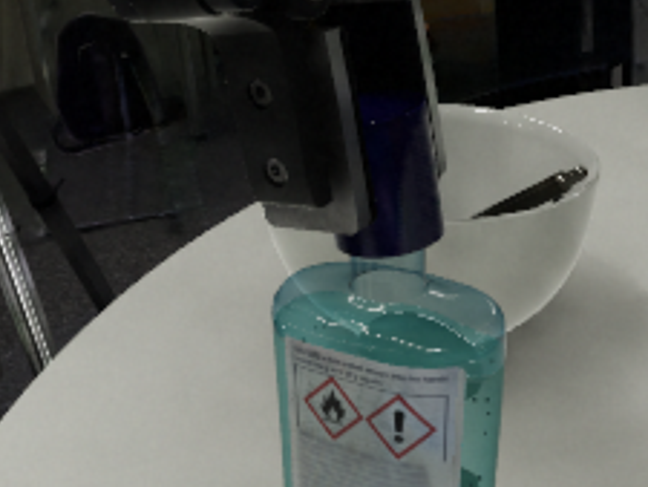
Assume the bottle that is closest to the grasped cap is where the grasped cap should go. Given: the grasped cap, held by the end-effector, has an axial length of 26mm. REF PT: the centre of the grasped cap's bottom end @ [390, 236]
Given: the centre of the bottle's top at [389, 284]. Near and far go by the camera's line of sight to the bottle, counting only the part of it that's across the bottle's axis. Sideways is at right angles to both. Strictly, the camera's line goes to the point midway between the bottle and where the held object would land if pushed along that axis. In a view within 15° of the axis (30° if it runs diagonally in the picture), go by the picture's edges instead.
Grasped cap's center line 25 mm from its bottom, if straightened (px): [382, 112]
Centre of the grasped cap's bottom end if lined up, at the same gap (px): [388, 240]
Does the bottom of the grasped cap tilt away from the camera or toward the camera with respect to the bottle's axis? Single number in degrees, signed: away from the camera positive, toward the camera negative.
-2
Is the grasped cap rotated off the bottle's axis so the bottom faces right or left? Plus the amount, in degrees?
Right, 7 degrees
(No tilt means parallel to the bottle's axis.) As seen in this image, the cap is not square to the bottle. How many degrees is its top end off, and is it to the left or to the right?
7 degrees, to the left
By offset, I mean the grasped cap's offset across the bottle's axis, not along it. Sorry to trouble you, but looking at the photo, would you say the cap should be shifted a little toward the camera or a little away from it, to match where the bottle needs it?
toward
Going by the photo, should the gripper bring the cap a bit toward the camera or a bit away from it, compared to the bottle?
A bit toward the camera, 2.0 mm.
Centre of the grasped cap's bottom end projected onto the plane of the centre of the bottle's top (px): [392, 280]
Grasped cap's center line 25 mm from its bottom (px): [367, 112]
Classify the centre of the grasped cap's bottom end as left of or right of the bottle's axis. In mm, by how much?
Right, 0.5 mm
